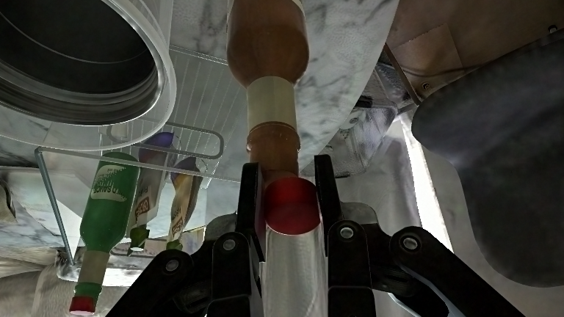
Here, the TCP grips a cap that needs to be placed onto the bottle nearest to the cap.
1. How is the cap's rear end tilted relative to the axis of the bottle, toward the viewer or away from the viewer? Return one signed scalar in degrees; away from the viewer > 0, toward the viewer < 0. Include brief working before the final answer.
If it were straight, the cap would be seen about 63° from end-on
It's seen about 51° from end-on
Its rear end leans 63 - 51 = 12° toward the viewer, so its leading end points away from the viewer
So: -12
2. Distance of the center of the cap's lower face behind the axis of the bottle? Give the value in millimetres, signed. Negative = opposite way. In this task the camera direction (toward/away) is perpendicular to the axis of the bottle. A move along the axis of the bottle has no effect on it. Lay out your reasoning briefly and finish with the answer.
Leading end at (291, 196), bottle at (274, 182)
Gap along the axis ≈ 8.5 mm
Pushed straight on, it lands at (290, 179)
Its miss has a component of 2.7 px toward the viewer
Scale that way ≈ 1.09 px/mm
Offset = 2.7 / 1.09 = 2.5 mm
So: -2.5
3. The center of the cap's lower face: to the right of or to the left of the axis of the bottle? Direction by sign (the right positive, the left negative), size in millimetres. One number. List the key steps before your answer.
Leading end at (291, 196), bottle at (274, 182)
Gap along the axis ≈ 8.5 mm
Pushed straight on, it lands at (290, 179)
Its miss has a component of 15.6 px to the right
Scale that way ≈ 2.22 px/mm
Offset = 15.6 / 2.22 = 7.0 mm
So: +7.0
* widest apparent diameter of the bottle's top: 49 px
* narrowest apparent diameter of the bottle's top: 24 px
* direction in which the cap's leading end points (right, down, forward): [-0.01, -0.71, 0.70]
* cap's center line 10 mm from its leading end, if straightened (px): (292, 217)
